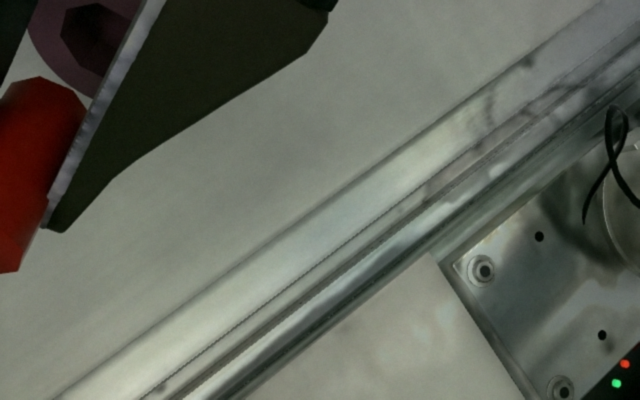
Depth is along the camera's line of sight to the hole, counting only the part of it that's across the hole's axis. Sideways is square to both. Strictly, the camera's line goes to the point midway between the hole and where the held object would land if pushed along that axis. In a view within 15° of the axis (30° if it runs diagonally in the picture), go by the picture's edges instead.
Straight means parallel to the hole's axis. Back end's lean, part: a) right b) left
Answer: a

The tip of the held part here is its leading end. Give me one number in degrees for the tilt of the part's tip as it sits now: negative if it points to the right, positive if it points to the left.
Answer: +4°

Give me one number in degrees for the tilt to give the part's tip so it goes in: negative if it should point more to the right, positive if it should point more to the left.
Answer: -4°

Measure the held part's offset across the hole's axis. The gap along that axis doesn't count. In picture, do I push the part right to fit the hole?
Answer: Yes

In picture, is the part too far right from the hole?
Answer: No

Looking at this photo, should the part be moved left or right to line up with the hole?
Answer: It should be moved right.

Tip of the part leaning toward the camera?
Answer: No

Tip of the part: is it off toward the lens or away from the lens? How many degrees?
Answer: Away from the lens, 5°
